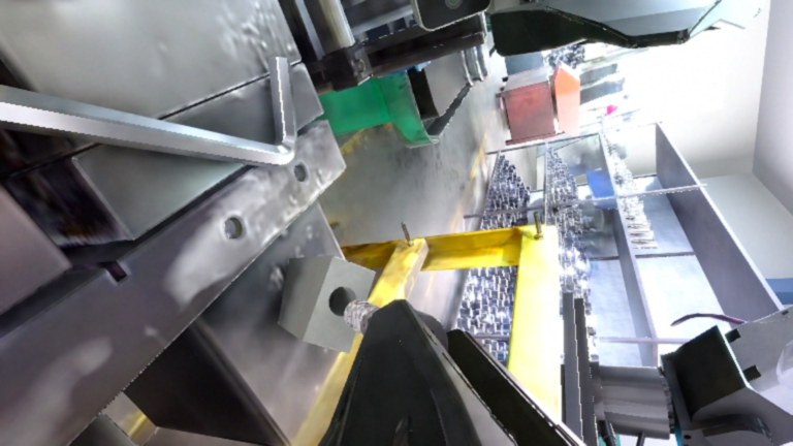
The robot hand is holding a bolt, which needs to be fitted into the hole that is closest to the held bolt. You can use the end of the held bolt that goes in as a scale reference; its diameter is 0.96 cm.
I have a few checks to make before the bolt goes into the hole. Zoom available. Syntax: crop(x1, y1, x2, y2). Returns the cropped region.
crop(290, 260, 400, 370)
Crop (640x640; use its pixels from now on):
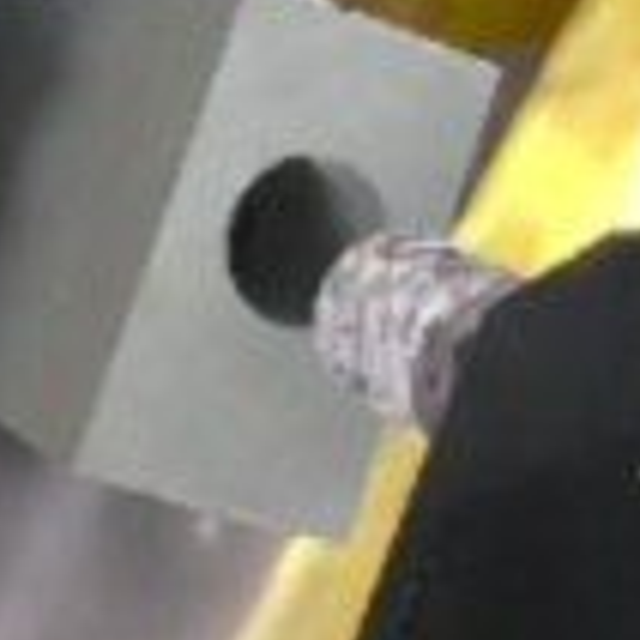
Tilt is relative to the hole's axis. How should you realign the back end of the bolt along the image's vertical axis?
Tilt it up
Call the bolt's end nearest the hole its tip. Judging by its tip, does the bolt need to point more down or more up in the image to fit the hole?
down
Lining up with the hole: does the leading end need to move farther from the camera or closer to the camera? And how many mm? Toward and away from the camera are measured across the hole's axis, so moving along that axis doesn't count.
2 mm closer
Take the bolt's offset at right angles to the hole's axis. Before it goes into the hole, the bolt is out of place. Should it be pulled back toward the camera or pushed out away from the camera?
Pulled back
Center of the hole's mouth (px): [309, 241]
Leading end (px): [390, 312]
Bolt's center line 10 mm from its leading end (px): [450, 345]
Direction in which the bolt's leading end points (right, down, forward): [-0.41, 0.04, 0.91]
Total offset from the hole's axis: 3 mm
